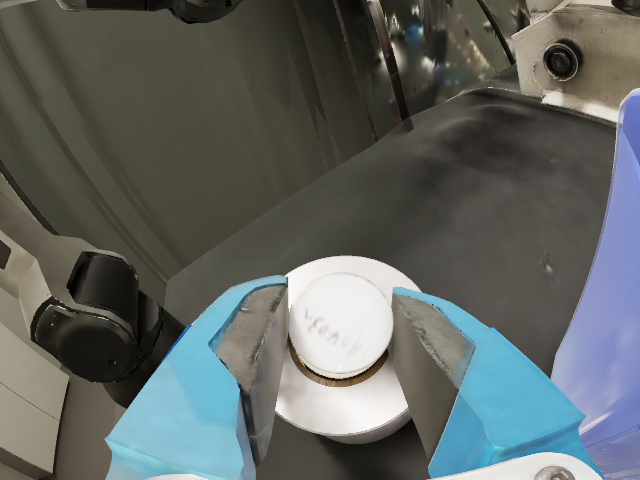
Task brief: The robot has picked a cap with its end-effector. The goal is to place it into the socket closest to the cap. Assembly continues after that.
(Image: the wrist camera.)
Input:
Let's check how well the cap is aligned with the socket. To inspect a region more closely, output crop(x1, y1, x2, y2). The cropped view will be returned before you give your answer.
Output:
crop(270, 240, 420, 390)
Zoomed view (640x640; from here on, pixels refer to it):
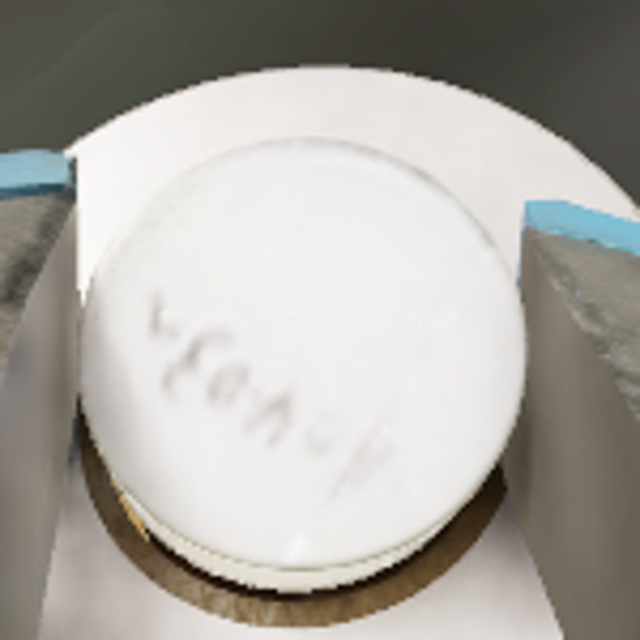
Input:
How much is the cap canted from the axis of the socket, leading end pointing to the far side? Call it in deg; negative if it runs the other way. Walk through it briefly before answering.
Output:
If it were straight, the cap would be seen about 21° from end-on
It's seen about 10° from end-on
Its tail end leans 21 - 10 = 11° to the near side, so its leading end points to the far side
Answer: +11
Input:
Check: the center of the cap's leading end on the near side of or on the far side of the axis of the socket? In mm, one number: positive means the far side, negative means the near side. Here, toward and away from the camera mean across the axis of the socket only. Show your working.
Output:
Leading end at [296, 391], socket at [297, 410]
Gap along the axis ≈ 4.9 mm
Pushed straight in, it lands at [300, 408]
Its miss has a component of 1.2 px to the far side
Scale that way ≈ 8.77 px/mm
Offset = 1.2 / 8.77 = 0.1 mm
Answer: +0.1
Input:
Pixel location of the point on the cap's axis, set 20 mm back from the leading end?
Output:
[301, 352]
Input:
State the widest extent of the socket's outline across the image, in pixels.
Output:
393 px
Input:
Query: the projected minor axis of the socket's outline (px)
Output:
360 px
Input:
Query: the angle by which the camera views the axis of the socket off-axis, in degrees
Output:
21°
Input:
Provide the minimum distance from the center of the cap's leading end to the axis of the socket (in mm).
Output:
0.3 mm
